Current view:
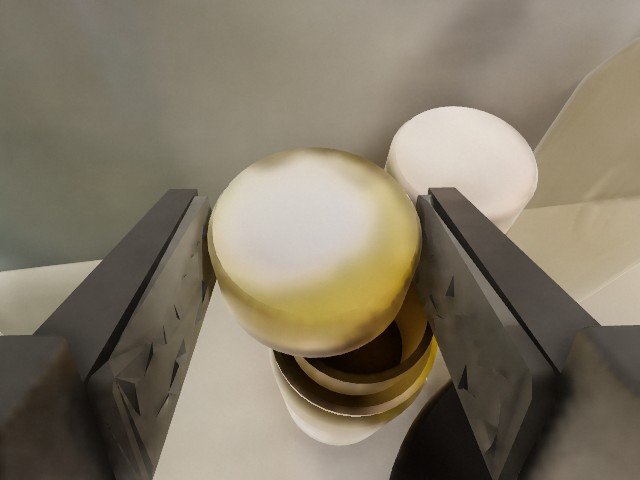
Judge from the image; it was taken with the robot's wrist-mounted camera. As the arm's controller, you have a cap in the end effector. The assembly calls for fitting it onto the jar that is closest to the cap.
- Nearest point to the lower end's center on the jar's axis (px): (360, 299)
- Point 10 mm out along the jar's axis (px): (365, 280)
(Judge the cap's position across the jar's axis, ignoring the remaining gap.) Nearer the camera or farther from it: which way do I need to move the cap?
Nearer the camera.
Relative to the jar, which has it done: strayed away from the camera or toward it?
away
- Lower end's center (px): (314, 268)
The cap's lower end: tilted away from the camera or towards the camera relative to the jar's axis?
Towards
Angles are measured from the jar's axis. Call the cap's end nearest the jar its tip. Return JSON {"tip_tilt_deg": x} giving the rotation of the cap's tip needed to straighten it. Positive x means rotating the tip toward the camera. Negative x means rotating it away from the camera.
{"tip_tilt_deg": -3.7}
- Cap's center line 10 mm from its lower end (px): (315, 236)
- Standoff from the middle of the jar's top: 2.5 mm
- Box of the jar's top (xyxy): [283, 238, 436, 383]
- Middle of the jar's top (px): (359, 304)
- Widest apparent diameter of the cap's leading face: 186 px
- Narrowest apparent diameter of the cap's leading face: 163 px
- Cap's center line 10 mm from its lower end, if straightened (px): (314, 240)
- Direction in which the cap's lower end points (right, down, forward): [-0.03, 0.55, 0.84]
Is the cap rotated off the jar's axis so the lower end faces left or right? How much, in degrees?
Left, 0.5°
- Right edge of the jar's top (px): (437, 314)
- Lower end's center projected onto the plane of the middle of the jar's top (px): (314, 275)
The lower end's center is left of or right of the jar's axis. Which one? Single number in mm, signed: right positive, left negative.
-8.4
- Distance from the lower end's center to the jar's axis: 9.5 mm
